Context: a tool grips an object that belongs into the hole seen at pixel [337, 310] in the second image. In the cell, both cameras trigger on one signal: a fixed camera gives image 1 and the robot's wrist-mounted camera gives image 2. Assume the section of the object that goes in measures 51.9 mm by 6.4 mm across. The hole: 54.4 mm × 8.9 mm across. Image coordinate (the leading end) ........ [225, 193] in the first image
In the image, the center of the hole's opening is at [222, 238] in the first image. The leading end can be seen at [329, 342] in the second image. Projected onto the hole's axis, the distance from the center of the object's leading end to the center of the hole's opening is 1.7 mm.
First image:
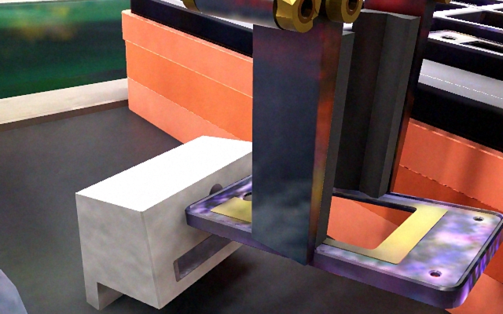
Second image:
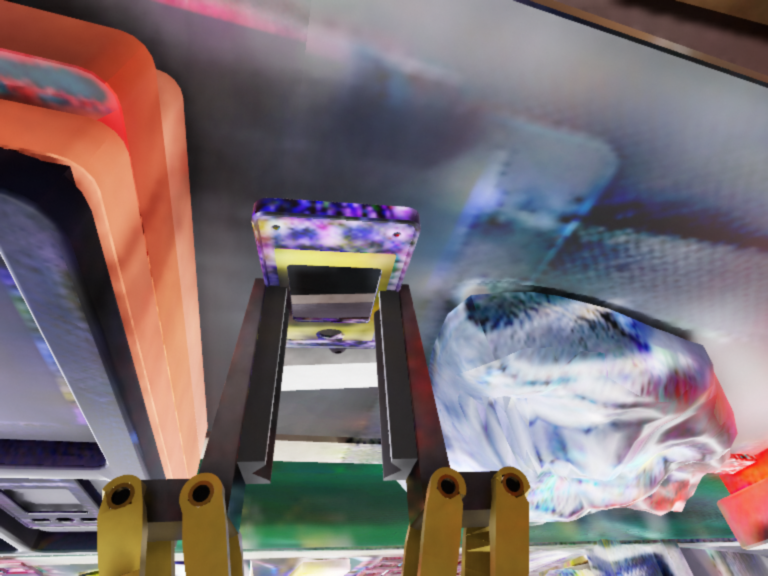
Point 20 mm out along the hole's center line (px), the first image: [259, 248]
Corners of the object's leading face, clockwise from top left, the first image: [181, 208], [261, 168], [262, 181], [184, 223]
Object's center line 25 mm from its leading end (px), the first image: [272, 204]
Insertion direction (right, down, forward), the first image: [-0.81, -0.12, 0.58]
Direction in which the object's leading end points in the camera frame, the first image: [-0.76, -0.13, 0.64]
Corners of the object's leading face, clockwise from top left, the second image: [281, 336], [376, 338], [376, 349], [280, 347]
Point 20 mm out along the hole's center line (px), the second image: [336, 291]
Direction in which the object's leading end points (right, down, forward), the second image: [-0.14, 0.50, 0.85]
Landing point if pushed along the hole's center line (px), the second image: [329, 344]
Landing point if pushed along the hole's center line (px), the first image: [222, 192]

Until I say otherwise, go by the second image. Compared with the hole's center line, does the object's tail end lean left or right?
Right

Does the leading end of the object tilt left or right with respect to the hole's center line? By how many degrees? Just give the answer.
4.1° left

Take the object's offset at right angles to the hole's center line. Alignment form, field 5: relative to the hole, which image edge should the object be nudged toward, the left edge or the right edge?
Right edge

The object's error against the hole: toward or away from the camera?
Toward

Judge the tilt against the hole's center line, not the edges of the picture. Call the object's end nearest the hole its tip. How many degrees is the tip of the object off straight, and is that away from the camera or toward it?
1.5°, away from the camera

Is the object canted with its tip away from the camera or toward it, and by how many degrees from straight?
Tip away from the camera, 1.5°

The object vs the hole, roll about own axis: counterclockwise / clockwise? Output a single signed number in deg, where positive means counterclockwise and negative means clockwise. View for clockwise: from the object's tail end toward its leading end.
-1.4

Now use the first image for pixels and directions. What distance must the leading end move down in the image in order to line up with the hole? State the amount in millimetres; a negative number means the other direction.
18.8

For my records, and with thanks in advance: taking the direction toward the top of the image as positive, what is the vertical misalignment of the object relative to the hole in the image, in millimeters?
+18.8 mm
